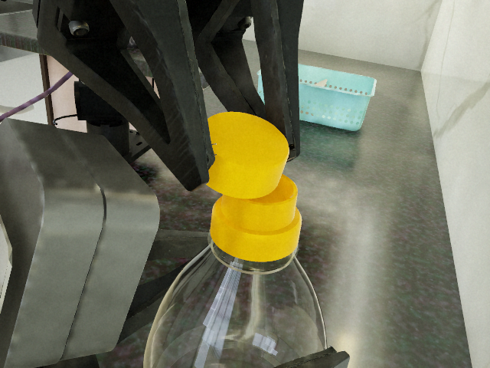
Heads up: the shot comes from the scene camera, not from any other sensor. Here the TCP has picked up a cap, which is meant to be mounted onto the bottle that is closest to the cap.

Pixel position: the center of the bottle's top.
[261, 184]
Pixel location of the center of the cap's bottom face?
[236, 167]
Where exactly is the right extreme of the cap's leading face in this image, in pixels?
[279, 178]
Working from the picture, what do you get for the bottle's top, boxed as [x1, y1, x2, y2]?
[224, 166, 298, 204]
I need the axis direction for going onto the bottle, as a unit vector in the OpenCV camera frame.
[-0.11, 0.86, 0.49]
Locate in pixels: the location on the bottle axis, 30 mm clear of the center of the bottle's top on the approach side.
[273, 98]
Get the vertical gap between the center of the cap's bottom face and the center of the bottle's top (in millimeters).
5.4 mm
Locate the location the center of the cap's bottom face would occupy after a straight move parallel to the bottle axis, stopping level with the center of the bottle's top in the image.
[235, 182]
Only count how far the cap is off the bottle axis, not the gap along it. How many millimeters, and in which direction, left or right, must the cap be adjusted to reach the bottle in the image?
8.7 mm, right
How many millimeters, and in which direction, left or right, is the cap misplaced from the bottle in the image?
8.7 mm, left
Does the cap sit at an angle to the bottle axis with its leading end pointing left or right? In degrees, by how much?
left, 8°
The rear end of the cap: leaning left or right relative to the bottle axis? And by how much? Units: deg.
right, 8°
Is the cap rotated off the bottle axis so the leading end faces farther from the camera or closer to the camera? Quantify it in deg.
farther, 12°
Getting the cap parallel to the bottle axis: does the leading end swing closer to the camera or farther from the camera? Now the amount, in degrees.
closer, 12°
